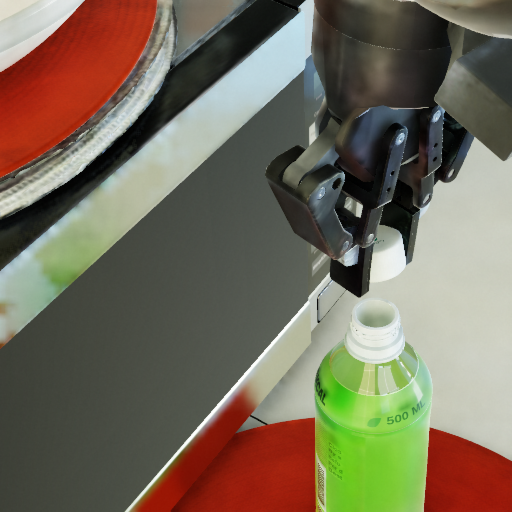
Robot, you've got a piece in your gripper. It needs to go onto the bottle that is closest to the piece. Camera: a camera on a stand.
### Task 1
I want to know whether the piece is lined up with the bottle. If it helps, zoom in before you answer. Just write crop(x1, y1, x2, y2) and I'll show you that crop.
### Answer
crop(310, 210, 440, 340)
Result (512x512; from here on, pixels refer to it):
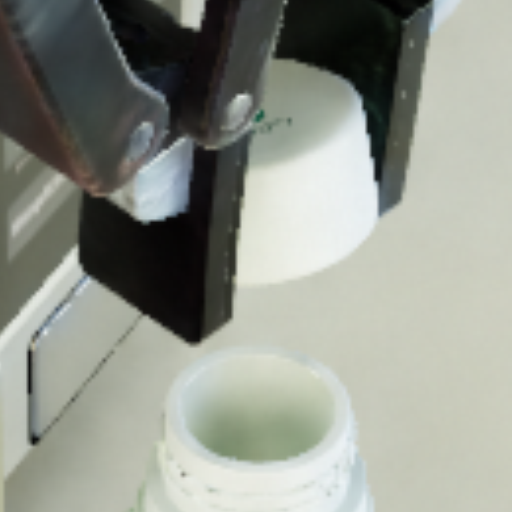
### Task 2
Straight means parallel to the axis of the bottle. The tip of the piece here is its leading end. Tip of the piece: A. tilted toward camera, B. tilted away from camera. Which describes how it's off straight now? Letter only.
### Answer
A
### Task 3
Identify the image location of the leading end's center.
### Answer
[263, 227]
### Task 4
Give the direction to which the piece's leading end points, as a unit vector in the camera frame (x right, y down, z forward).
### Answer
[0.19, 0.85, 0.49]
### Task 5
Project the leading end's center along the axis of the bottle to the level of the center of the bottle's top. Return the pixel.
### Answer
[258, 408]
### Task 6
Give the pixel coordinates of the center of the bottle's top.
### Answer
[257, 407]
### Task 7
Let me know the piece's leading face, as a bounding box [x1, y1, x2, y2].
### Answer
[149, 167, 378, 290]
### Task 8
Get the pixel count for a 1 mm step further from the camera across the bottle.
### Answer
5.2
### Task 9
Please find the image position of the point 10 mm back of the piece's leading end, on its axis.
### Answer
[252, 162]
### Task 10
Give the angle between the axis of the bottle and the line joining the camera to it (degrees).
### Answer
46
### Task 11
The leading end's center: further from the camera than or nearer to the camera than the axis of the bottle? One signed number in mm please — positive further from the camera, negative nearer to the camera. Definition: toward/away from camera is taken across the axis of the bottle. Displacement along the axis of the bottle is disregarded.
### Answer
-0.3
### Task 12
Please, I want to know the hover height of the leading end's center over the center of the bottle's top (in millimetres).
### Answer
32.9
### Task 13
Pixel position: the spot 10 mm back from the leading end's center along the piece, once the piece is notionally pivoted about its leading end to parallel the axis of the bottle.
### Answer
[265, 170]
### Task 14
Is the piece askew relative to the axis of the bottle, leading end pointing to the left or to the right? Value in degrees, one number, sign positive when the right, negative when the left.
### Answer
9
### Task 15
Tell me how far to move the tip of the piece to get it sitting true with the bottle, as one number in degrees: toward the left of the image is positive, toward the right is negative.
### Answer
9°
